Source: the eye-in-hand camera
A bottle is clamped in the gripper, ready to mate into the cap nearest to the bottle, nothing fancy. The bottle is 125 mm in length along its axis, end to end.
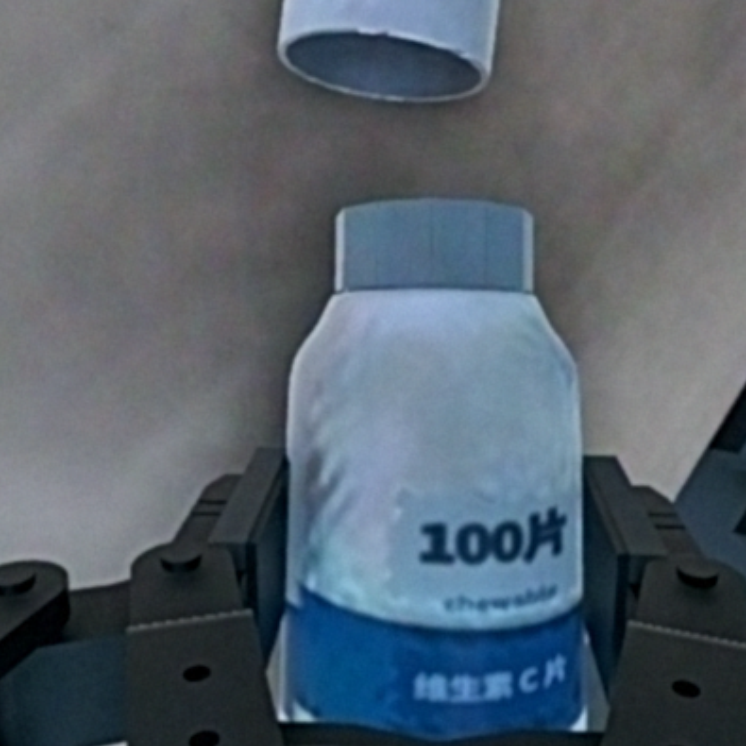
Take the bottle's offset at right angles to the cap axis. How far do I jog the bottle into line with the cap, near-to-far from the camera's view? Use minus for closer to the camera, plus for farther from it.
+3 mm

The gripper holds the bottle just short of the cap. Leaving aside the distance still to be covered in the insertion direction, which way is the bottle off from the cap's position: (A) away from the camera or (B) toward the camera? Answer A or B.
B

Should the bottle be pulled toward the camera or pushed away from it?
pushed

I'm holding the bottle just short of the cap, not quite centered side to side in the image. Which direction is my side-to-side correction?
Leftward.

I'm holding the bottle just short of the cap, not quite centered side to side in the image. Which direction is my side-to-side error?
Rightward.

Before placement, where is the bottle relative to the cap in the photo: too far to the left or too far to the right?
It's too far to the right.

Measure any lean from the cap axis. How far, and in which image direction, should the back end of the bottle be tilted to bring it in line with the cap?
7° to the left

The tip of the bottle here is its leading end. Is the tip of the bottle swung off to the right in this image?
No.

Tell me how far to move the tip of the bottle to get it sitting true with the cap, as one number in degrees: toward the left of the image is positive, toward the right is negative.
-7°
